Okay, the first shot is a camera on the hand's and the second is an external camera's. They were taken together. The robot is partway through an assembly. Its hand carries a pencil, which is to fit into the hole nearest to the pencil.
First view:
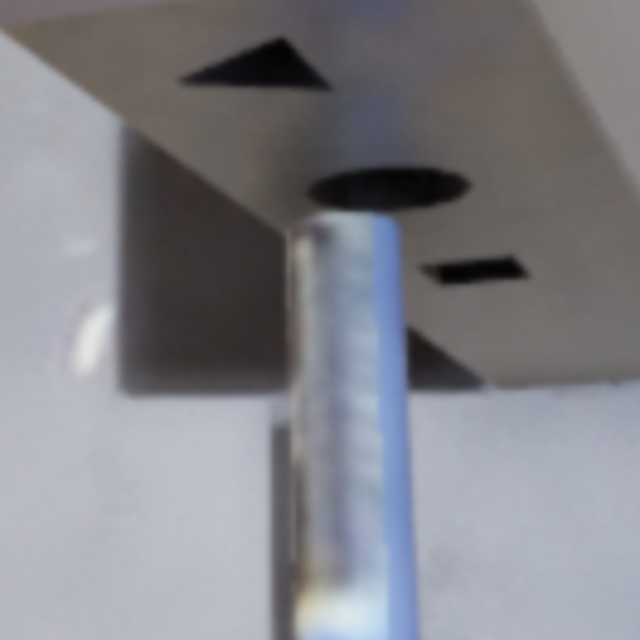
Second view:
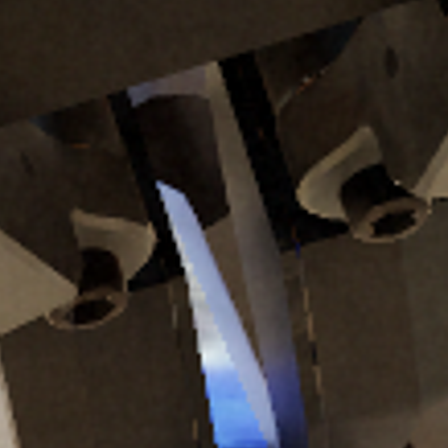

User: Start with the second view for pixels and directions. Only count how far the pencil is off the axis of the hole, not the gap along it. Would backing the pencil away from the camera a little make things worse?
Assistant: Yes
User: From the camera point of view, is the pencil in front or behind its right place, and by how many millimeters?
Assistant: Behind, 2.7 mm
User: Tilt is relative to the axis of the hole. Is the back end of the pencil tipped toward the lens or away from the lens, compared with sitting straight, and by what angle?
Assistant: Toward the lens, 5°
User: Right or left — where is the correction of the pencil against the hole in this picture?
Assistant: Right
